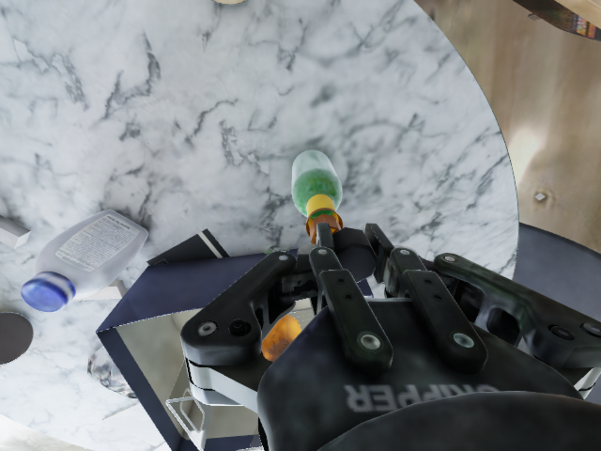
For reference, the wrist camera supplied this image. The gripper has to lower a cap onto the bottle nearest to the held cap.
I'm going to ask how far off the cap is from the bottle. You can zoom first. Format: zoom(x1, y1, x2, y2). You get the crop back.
zoom(300, 190, 400, 290)
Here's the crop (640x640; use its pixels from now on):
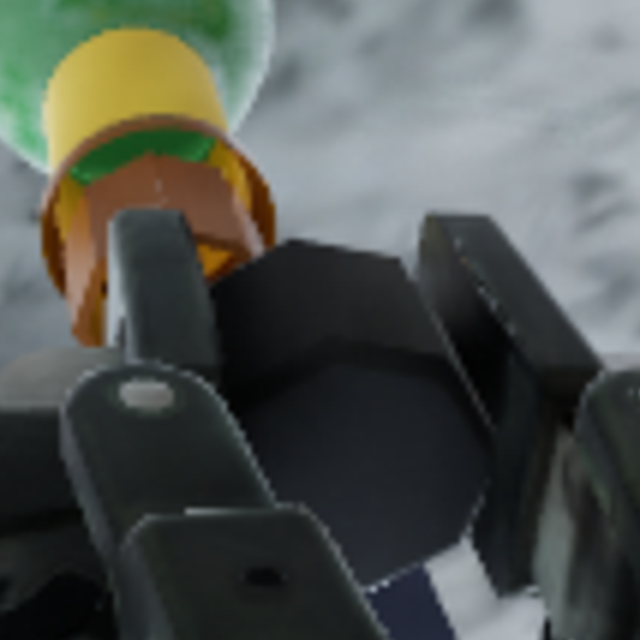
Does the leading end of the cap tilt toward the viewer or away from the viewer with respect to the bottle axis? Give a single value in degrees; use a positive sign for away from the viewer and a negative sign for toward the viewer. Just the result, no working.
0.9
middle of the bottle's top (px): (177, 319)
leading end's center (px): (303, 352)
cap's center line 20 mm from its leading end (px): (345, 470)
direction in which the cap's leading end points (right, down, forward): [-0.02, -0.44, 0.90]
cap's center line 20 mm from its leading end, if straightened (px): (345, 473)
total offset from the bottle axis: 11.2 mm
